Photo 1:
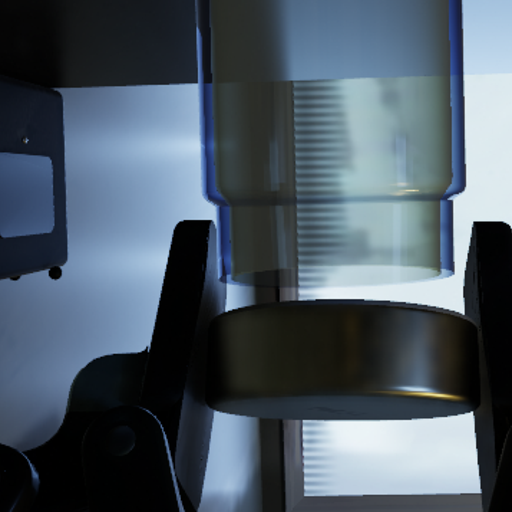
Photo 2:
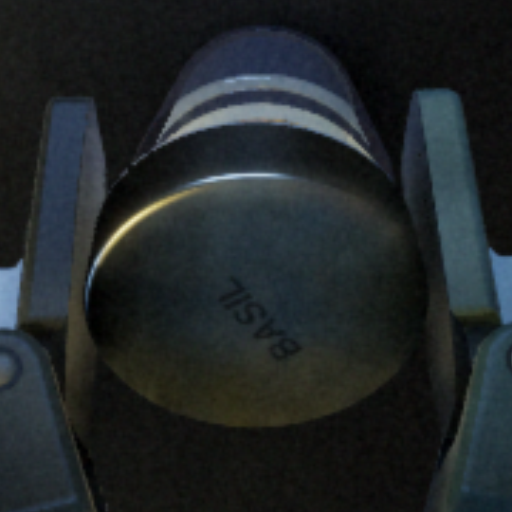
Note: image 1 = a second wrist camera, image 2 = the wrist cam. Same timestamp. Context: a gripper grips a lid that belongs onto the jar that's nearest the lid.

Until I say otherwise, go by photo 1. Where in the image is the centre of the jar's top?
x=334, y=203
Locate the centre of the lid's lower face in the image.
x=342, y=327
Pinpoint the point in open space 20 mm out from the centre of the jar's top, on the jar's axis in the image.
x=337, y=322
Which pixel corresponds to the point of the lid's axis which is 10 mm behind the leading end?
x=342, y=387
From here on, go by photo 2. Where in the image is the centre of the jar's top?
x=261, y=209
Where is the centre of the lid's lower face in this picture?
x=254, y=254
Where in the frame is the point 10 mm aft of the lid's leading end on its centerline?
x=255, y=300
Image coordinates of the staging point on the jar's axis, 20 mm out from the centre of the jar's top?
x=261, y=250
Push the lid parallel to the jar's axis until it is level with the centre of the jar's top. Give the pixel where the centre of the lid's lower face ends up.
x=256, y=211
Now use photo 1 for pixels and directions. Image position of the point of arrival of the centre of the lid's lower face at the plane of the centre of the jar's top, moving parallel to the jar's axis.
x=339, y=203
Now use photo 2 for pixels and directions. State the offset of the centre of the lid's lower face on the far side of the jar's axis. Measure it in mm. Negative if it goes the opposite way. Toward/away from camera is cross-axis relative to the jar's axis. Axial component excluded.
0.3
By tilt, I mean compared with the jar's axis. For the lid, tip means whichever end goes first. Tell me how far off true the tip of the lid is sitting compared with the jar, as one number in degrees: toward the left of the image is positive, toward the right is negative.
2°
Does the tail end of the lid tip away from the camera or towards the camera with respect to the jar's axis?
Away
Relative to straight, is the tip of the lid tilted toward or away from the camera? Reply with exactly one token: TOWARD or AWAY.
TOWARD
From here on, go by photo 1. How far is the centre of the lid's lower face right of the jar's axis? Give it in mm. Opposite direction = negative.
0.9
